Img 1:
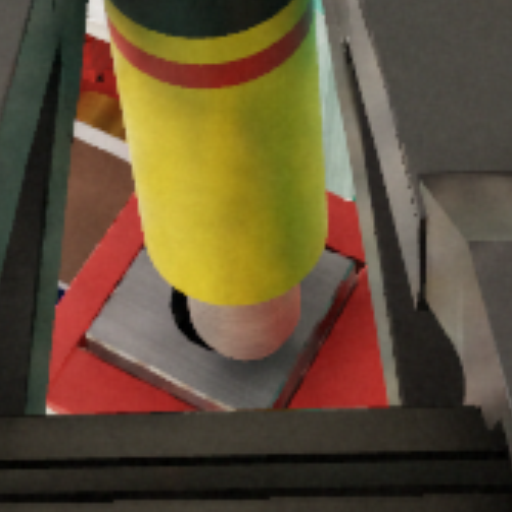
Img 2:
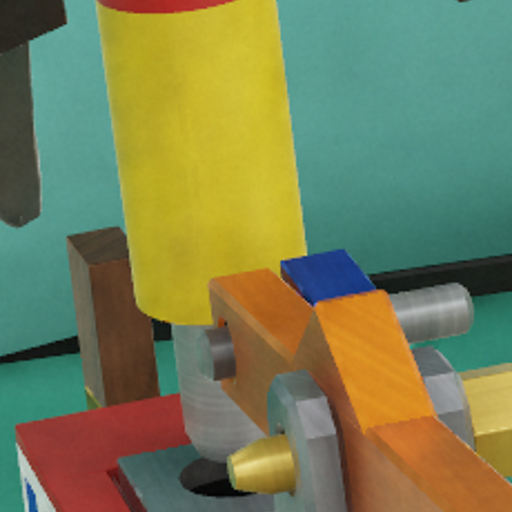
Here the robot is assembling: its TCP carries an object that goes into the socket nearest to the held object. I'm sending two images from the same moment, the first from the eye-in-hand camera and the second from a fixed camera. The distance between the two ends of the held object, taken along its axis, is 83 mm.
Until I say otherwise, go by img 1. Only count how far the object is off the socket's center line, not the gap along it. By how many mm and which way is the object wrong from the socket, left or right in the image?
2.2 mm right

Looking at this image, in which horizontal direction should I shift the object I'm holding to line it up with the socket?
To the left.

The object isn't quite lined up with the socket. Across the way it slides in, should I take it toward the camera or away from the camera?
away

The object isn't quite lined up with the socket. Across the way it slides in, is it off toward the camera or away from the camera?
toward
